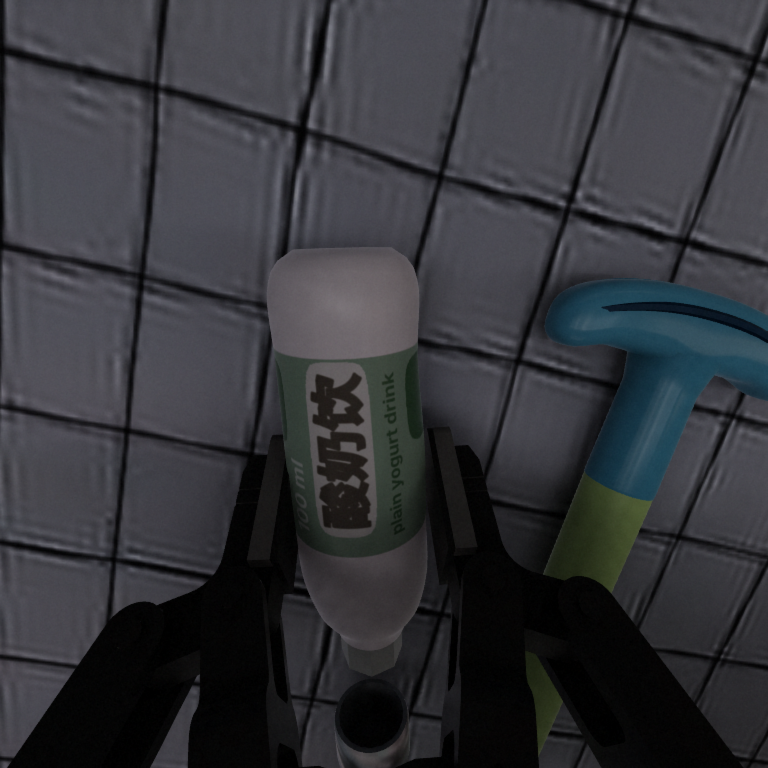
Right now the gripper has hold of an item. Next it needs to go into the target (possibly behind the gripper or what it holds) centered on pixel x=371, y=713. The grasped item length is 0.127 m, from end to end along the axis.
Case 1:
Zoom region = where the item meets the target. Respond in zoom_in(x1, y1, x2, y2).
zoom_in(160, 378, 550, 768)
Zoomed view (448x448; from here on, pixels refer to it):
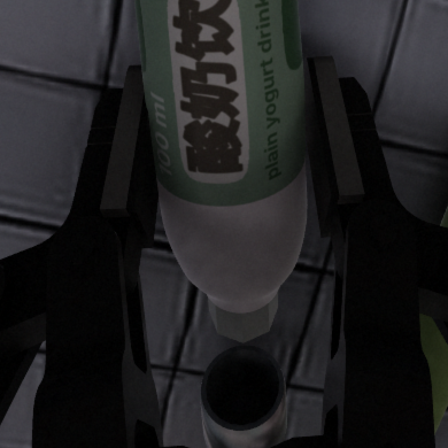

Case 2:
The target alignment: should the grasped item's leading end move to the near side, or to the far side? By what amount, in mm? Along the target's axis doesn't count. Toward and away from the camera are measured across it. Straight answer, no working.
near side, 4.3 mm

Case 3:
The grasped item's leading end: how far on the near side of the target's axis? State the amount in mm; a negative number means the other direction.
-4.3

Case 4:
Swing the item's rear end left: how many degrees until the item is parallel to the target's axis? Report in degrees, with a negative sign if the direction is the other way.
0.6

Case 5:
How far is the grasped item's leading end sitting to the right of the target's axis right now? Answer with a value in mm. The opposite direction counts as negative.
2.2

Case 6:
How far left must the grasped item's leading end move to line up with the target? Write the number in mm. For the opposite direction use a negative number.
2.2

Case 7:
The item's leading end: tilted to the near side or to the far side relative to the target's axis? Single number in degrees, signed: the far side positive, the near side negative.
5.3

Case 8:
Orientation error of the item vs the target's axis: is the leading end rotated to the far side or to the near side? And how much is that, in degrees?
far side, 5.3°

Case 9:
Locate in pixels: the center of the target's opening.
(242, 384)

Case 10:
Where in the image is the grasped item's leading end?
(243, 308)

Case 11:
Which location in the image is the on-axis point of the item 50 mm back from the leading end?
(233, 164)

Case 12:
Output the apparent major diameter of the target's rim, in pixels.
77 px

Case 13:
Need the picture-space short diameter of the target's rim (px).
70 px

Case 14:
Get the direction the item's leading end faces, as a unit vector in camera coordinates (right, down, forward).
[0.04, 0.95, 0.32]

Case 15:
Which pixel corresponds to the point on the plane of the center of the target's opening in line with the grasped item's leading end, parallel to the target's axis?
(248, 369)
